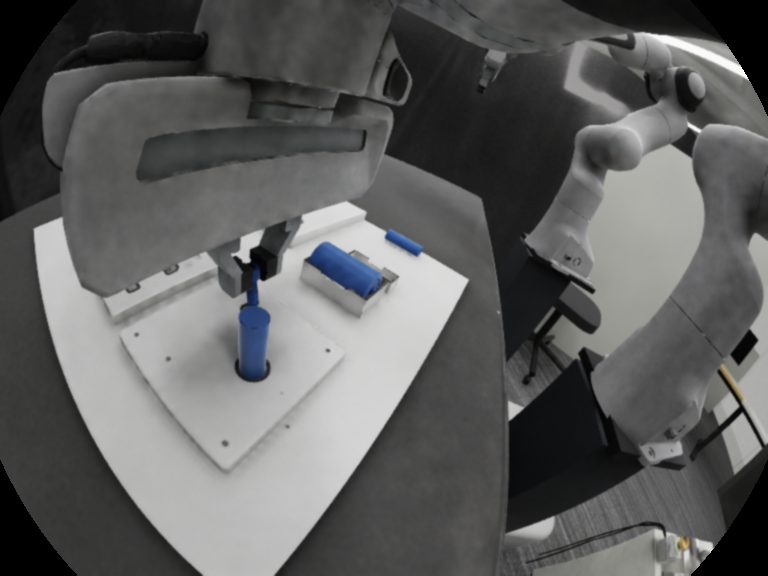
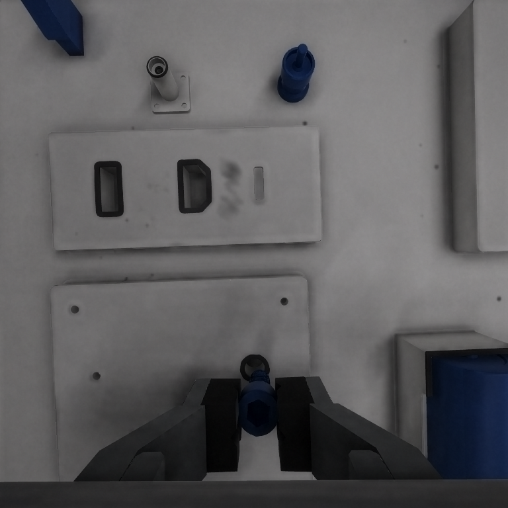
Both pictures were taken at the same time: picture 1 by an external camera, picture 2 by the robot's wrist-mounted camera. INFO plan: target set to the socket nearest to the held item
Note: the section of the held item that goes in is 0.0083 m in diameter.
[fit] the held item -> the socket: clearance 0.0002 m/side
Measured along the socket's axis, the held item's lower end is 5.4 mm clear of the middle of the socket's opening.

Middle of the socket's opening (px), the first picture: (249, 309)
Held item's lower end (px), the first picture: (253, 303)
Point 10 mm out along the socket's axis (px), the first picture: (249, 298)
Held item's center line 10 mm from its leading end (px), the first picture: (251, 291)
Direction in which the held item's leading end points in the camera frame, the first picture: [-0.15, 0.83, 0.53]
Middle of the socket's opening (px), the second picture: (254, 368)
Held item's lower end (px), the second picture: (259, 379)
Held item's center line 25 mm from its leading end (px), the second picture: (258, 406)
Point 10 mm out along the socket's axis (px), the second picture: (255, 381)
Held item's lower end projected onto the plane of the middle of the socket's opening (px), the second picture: (259, 372)
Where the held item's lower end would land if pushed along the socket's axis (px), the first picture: (252, 309)
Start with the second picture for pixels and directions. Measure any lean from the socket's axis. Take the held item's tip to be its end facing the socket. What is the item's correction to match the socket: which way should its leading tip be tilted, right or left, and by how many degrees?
Left, 3 degrees
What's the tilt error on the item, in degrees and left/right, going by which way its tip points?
3° right
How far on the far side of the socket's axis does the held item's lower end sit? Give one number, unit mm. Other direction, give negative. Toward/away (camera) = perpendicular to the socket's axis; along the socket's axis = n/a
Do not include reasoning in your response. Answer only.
2.0
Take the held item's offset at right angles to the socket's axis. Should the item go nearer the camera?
Yes
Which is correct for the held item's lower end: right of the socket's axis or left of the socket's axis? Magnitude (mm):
Right, 1.9 mm
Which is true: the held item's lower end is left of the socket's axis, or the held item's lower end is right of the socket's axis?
Right
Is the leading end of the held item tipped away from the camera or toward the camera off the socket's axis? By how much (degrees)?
Away, 11 degrees
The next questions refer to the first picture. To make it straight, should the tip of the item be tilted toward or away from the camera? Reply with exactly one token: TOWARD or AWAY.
AWAY
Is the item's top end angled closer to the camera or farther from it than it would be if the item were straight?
It's angled farther from the camera.
